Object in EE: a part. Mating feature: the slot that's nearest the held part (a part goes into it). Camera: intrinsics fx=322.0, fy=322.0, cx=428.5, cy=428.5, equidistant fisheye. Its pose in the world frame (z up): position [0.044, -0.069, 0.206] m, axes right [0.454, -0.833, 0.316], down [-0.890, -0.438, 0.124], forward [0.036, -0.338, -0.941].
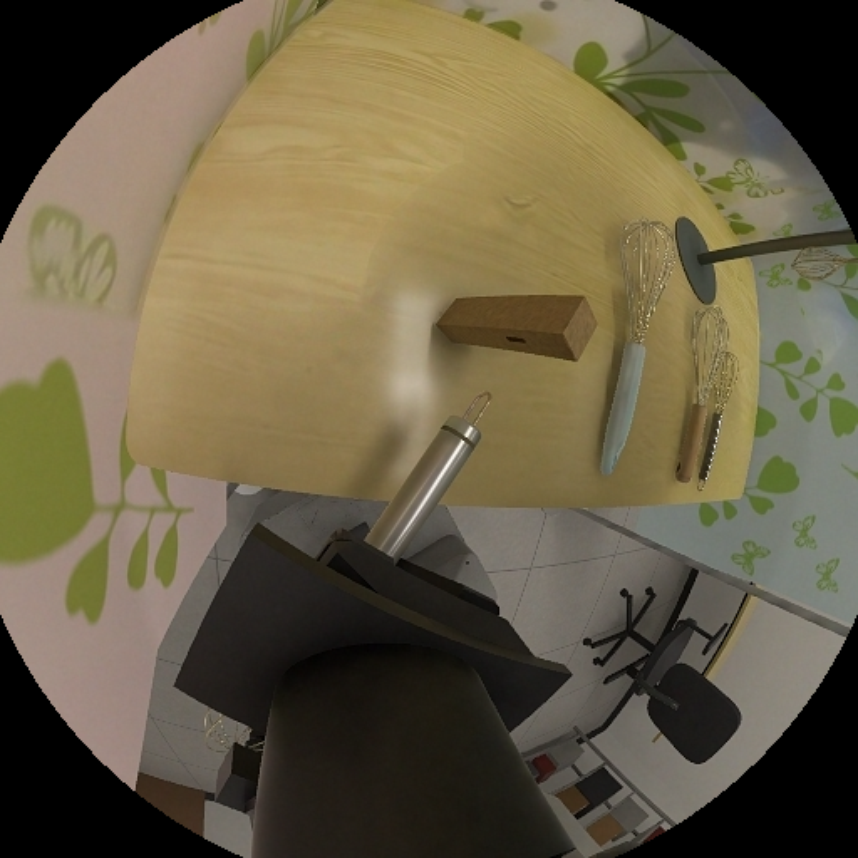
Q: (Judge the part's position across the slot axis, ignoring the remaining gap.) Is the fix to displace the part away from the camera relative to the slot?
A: No
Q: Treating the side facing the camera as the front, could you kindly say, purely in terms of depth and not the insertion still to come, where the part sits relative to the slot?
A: Behind it
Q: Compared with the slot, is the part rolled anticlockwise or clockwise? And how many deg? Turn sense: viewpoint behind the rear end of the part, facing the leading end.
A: Hard to tell from this view: probably between 21° clockwise and 13° anticlockwise. A closer look or another angle would help.
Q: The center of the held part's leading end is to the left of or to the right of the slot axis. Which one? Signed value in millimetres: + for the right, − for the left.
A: 3
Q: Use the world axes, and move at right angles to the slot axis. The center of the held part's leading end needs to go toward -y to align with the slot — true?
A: No
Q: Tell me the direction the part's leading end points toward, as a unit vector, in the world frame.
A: [0.98, -0.16, -0.07]
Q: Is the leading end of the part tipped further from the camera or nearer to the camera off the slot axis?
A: Further
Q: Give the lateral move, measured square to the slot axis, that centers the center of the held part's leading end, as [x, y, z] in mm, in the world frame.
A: [0.9, 5.6, 4.6]
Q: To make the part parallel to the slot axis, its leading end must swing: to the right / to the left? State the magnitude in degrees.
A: Right, 1°
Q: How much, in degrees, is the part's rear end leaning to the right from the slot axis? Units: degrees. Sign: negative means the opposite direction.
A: 1
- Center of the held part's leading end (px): (488, 391)
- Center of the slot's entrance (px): (515, 339)
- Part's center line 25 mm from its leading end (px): (461, 432)
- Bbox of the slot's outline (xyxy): [505, 336, 526, 343]
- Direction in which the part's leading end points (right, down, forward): [0.56, -0.81, 0.16]
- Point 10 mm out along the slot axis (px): (505, 354)
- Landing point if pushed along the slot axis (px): (517, 347)
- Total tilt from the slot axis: 4°
